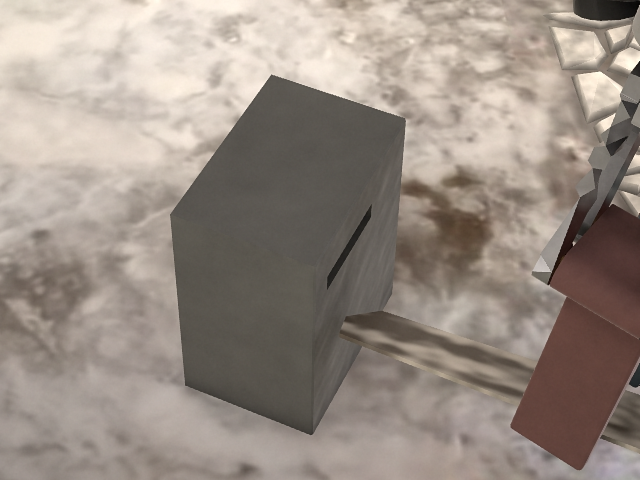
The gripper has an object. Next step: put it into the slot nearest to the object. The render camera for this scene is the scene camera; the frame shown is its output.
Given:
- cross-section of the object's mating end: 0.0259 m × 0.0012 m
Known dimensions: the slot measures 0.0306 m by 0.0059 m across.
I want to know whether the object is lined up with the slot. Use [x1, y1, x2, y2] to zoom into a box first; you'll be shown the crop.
[210, 90, 600, 480]
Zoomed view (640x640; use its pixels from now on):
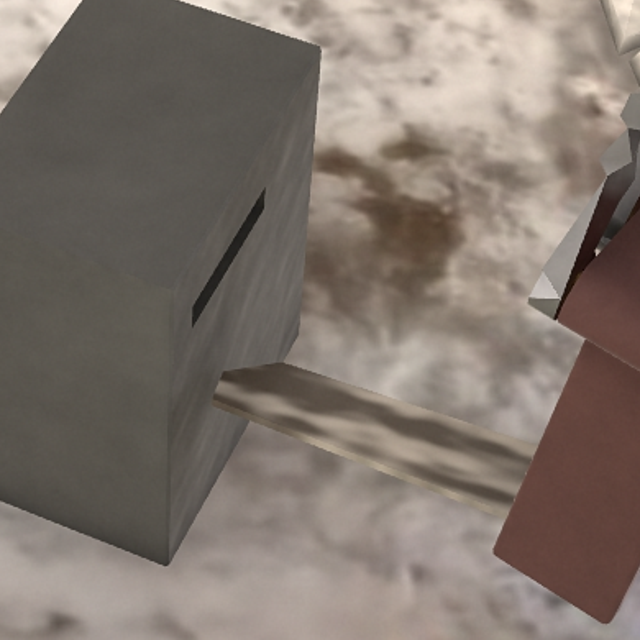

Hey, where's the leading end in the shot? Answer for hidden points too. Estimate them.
(222, 374)

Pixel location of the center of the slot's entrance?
(229, 256)

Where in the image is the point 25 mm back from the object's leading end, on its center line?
(348, 419)

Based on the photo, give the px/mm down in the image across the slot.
5.8

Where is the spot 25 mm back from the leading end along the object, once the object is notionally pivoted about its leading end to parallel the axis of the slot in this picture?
(355, 423)

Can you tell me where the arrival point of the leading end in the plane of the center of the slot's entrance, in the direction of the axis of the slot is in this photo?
(200, 366)

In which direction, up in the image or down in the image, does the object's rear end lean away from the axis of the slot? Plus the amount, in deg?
1° up

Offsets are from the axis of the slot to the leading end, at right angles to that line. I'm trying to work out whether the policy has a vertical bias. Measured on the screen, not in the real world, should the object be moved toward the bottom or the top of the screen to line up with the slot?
Top

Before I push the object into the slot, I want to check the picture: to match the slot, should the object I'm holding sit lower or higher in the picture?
higher

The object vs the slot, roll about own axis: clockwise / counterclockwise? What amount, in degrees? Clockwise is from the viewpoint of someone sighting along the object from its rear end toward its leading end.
28° clockwise

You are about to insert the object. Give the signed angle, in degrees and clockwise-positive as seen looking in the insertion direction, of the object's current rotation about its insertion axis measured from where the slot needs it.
+28°

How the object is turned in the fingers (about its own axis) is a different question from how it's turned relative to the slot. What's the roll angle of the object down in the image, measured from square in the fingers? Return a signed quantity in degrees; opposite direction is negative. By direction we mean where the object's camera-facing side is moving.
-15

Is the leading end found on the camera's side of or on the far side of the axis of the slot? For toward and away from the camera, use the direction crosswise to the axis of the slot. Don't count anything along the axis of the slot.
far side

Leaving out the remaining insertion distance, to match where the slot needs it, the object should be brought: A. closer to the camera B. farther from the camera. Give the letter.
A

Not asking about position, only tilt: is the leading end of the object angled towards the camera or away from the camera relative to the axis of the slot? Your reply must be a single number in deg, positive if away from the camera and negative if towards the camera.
12

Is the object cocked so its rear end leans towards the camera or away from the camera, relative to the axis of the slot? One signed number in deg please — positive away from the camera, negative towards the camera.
-12

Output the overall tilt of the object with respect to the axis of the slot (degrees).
12
